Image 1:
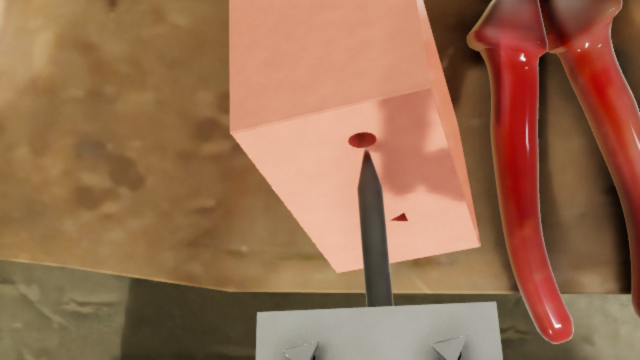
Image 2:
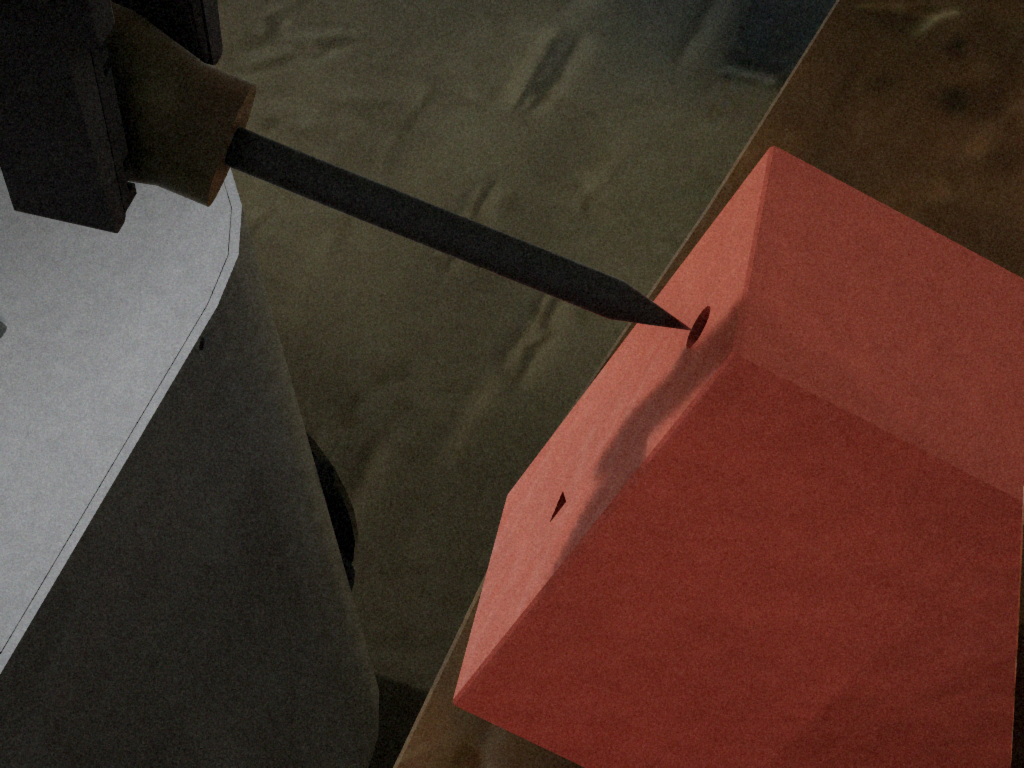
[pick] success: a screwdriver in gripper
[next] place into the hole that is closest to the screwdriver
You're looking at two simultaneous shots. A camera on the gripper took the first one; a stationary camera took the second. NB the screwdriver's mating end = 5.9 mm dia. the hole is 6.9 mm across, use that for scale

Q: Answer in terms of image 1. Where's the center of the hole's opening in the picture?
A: (362, 140)
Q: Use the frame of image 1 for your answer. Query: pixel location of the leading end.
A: (365, 141)
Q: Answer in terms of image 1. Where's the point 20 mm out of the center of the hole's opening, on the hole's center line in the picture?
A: (370, 213)
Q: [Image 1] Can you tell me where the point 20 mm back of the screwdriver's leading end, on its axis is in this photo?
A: (372, 220)
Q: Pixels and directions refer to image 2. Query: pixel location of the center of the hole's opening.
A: (698, 327)
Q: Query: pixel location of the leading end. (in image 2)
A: (693, 330)
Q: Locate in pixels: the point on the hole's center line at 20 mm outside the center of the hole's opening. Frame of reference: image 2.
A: (577, 264)
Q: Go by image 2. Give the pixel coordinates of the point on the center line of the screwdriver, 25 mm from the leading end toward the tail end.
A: (532, 267)
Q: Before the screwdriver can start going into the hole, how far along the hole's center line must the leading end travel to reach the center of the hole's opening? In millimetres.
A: 0 mm
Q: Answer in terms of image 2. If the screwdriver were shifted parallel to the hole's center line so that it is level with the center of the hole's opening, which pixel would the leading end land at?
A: (696, 332)
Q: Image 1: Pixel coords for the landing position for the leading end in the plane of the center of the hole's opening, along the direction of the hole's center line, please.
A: (365, 140)
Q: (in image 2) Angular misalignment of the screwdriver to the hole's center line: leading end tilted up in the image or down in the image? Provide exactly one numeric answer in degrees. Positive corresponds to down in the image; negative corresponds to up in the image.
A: -5.7
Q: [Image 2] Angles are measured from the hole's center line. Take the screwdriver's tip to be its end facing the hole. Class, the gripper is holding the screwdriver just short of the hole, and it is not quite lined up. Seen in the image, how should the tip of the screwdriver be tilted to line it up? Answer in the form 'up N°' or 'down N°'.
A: down 5.7°
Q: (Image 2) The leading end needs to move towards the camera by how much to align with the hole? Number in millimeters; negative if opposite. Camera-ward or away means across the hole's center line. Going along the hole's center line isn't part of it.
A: 0
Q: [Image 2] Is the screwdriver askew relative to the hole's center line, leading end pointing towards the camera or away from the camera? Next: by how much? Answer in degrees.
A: 8.3° towards
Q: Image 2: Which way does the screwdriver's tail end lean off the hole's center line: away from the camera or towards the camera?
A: away
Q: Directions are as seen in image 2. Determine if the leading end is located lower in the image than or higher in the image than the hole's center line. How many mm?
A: 1 mm lower
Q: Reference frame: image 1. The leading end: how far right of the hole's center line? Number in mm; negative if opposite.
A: 1
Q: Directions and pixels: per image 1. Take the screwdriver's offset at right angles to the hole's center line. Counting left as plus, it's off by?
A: -1 mm
